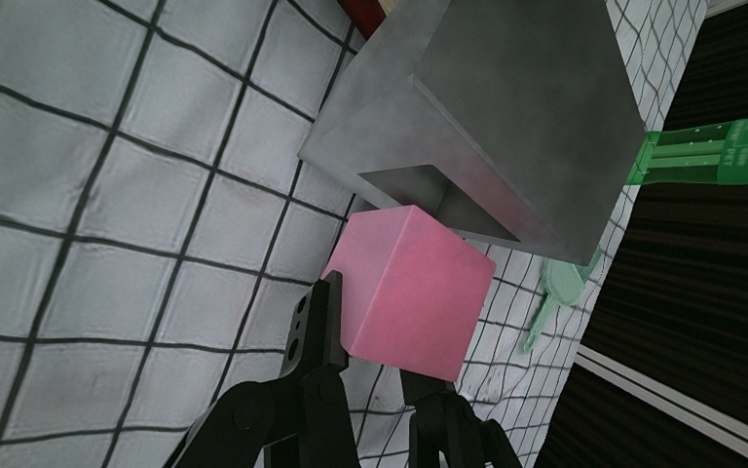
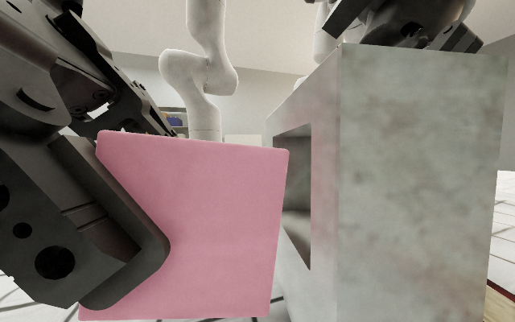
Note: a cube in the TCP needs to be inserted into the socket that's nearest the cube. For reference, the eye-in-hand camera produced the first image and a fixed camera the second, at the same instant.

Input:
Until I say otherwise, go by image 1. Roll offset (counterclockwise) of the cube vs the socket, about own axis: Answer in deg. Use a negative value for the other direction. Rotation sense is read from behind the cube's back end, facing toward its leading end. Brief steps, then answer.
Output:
Across its leading end, its midline runs from x=376, y=208 to x=452, y=257
Matched to the socket, that would run from x=377, y=208 to x=450, y=256
So it's rolled about 2° counterclockwise
=> 2

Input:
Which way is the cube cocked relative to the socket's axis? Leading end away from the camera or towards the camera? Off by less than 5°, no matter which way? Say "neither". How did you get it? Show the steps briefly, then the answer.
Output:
If it were straight, the cube would be seen about 82° from end-on
It's seen about 74° from end-on
Its back end leans 82 - 74 = 8° towards the camera, so its leading end points away from the camera
=> Away

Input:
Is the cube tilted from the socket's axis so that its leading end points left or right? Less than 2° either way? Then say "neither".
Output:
Left

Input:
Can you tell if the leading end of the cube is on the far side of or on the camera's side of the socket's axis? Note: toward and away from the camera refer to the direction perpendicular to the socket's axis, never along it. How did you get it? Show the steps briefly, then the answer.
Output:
Image 1: leading end at x=418, y=235, socket at x=430, y=204
Image 2: leading end at x=265, y=207, socket at x=285, y=183
Let g be the gap along the axis, d the offset away from image 1's camera, and s the offset to the right in image 1
s ≈ 1.1 mm
In image 1 it looks 15.0 mm out along the axis: 0.96 g + 0.27 d = 15.0
In image 2 it looks 10.0 mm across the axis (down is positive): 0.9 d - 0.43 s = 10.0
Solving: g = 12.4 mm, d = 11.6 mm
=> Far side

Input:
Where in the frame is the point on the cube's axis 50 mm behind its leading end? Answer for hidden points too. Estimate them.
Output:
x=375, y=341

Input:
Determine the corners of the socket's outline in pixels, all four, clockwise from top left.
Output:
x=355, y=173, x=432, y=163, x=522, y=242, x=429, y=223

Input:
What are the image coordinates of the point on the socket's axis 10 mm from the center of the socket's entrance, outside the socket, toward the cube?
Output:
x=420, y=225

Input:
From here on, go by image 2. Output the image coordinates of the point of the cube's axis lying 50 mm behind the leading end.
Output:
x=147, y=196

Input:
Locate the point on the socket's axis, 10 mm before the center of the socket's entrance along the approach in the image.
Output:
x=266, y=184

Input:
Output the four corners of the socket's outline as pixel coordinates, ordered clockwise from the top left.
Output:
x=272, y=136, x=311, y=122, x=310, y=272, x=273, y=212

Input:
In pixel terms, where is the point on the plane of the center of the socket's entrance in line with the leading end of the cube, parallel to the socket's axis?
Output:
x=291, y=205

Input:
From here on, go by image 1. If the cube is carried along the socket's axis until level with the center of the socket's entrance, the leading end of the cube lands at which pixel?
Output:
x=429, y=211
